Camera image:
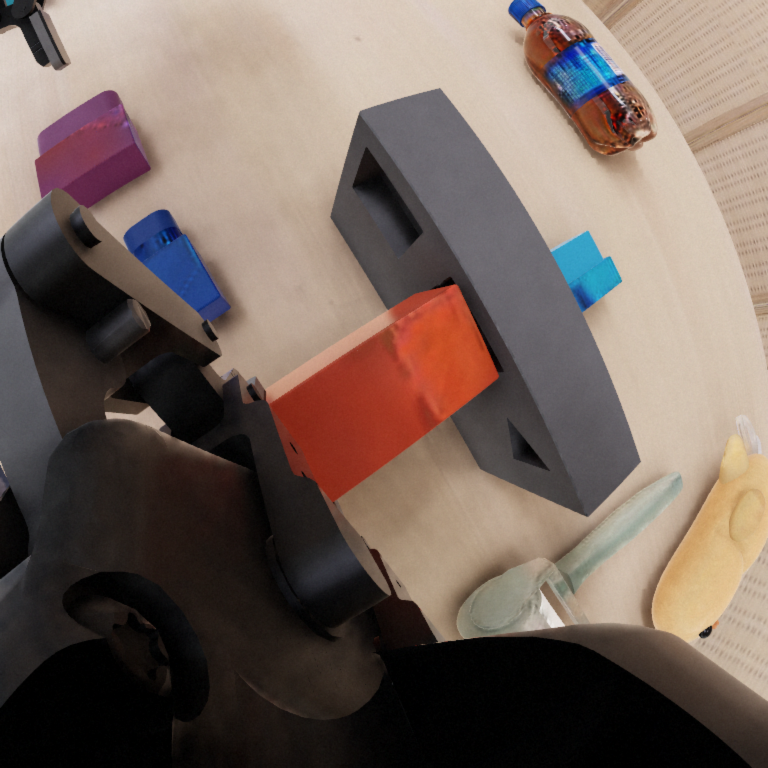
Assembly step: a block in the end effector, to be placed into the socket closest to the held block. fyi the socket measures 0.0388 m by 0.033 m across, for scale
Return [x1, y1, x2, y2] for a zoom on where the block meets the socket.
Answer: [190, 180, 520, 510]
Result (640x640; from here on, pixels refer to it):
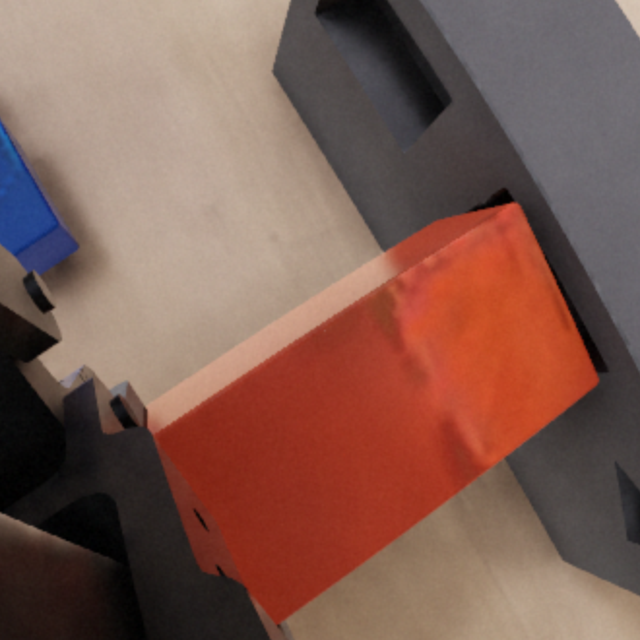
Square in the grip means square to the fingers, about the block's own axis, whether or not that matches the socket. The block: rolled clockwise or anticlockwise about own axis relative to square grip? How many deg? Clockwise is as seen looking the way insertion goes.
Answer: 1° anticlockwise
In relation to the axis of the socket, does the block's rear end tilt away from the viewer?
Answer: no
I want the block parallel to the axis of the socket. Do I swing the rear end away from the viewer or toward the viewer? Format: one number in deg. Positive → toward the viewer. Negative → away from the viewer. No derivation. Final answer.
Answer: -4
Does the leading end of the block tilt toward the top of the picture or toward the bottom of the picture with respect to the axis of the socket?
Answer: up
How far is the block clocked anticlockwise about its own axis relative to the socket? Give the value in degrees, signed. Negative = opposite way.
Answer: -9
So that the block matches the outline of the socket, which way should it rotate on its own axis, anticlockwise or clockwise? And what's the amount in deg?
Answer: 9° anticlockwise
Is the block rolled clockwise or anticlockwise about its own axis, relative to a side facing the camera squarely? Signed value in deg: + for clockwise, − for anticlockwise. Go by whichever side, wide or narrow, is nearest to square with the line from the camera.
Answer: 17
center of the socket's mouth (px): (522, 291)
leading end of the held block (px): (518, 293)
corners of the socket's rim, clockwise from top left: (446, 224), (505, 186), (610, 372), (534, 375)
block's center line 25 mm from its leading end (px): (417, 362)
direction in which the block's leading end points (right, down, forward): [0.80, -0.55, 0.25]
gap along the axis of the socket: 2 mm
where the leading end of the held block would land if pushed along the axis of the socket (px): (527, 288)
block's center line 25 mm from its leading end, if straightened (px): (413, 360)
